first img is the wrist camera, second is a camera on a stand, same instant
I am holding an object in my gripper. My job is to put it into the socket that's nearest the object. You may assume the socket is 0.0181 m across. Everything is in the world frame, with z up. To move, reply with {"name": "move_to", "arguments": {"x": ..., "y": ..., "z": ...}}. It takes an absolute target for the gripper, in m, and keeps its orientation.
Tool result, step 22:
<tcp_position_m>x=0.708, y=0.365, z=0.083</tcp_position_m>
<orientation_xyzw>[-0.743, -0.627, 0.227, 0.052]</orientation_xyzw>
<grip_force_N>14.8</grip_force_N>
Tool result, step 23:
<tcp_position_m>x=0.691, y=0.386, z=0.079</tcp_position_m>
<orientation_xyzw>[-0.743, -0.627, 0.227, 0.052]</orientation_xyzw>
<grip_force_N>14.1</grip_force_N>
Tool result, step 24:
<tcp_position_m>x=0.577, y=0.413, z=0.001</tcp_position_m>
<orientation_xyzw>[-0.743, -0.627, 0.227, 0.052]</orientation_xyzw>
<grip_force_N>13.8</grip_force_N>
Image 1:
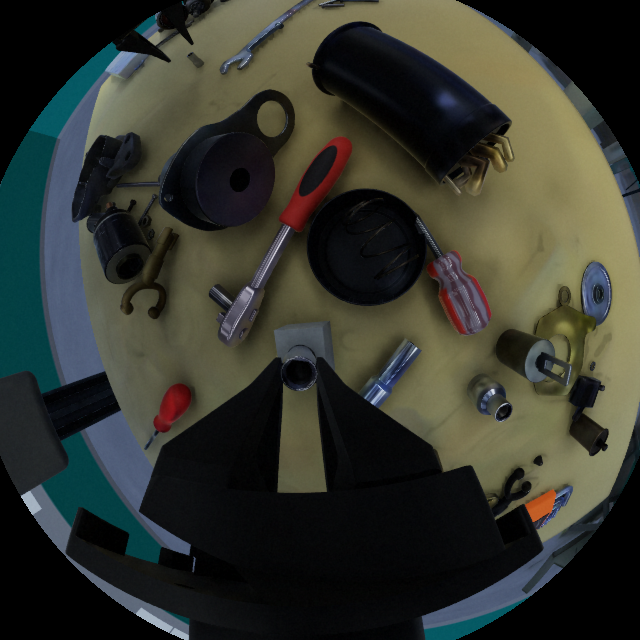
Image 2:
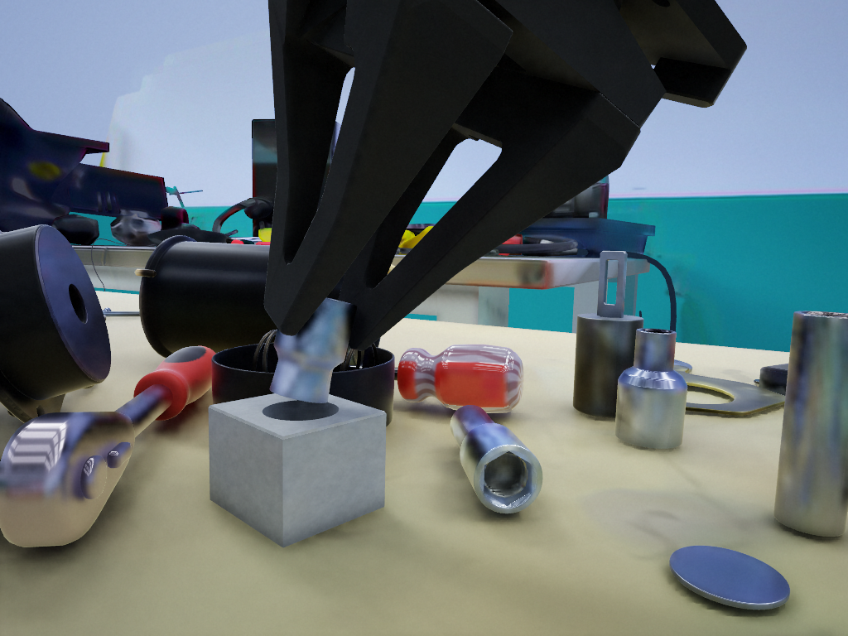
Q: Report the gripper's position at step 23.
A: x=0.691, y=0.386, z=0.079
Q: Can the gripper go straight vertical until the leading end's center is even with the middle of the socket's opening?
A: {"name": "move_to", "arguments": {"x": 0.577, "y": 0.413, "z": -0.002}}
